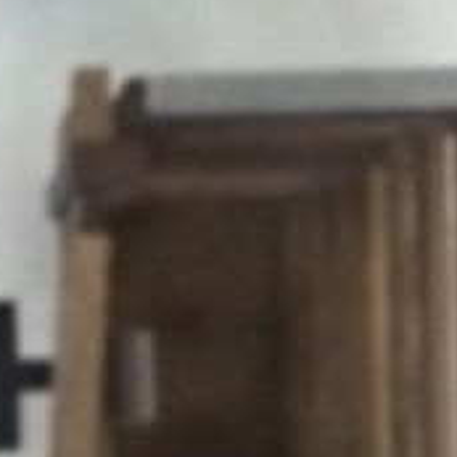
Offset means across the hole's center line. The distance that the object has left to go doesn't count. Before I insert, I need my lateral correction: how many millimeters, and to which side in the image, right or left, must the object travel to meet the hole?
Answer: 2.4 mm, right

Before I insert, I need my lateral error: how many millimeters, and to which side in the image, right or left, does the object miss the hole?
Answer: 2.4 mm, left

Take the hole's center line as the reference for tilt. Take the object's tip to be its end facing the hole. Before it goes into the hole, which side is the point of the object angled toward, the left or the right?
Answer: It's angled toward the right.
